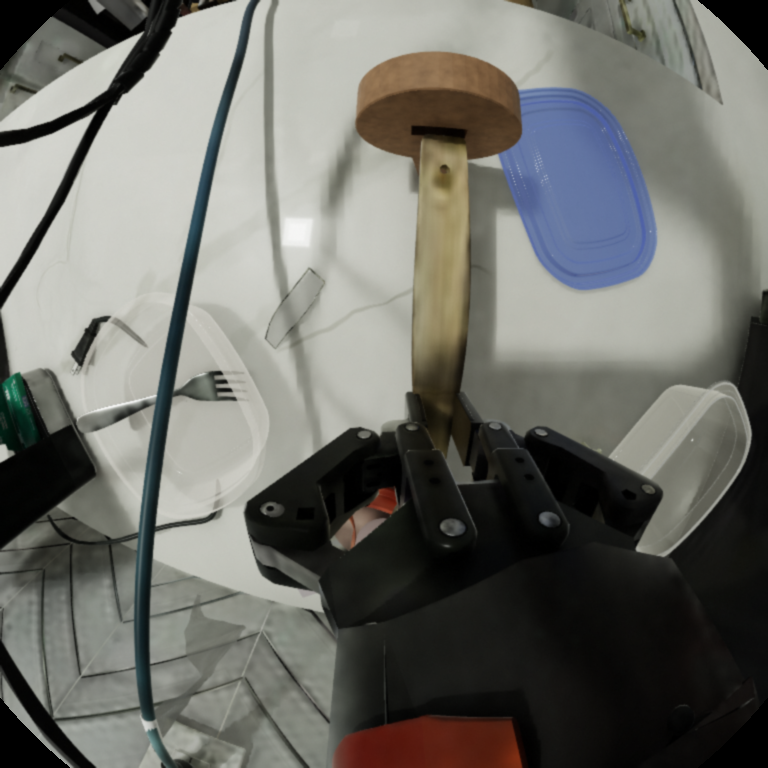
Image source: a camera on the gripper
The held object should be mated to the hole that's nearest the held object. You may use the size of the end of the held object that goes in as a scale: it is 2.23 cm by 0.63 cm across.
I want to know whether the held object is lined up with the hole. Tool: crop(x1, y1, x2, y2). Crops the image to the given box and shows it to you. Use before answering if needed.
crop(350, 120, 560, 330)
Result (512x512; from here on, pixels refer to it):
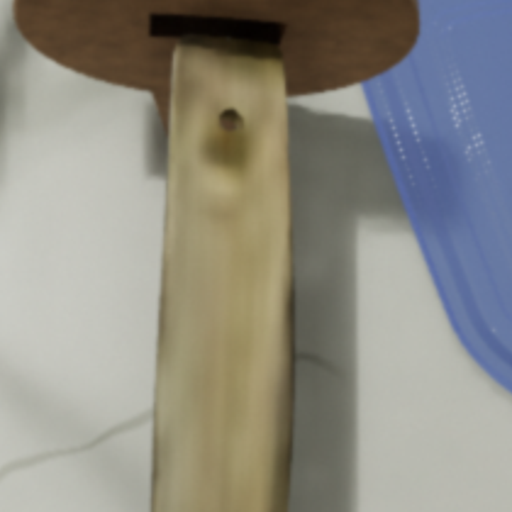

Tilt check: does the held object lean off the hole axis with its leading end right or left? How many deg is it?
right, 1.3 degrees

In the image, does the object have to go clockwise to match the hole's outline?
No.

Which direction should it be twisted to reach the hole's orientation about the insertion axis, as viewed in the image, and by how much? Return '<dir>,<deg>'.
counterclockwise,5.2

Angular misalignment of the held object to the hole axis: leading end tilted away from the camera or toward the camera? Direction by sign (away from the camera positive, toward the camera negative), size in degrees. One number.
+0.7

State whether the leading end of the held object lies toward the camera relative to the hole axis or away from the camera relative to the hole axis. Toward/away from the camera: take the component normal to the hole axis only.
away

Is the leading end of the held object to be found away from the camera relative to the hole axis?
yes

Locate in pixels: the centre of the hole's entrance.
(216, 28)

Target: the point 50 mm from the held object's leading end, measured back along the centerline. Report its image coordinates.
(218, 269)

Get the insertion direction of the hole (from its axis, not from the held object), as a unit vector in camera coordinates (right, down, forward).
[0.04, -0.96, -0.26]

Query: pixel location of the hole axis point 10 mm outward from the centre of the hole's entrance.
(215, 70)

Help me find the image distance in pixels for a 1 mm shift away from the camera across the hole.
2.1

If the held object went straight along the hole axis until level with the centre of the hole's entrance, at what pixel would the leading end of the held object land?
(228, 33)

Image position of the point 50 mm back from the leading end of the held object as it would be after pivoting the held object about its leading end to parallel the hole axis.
(224, 270)
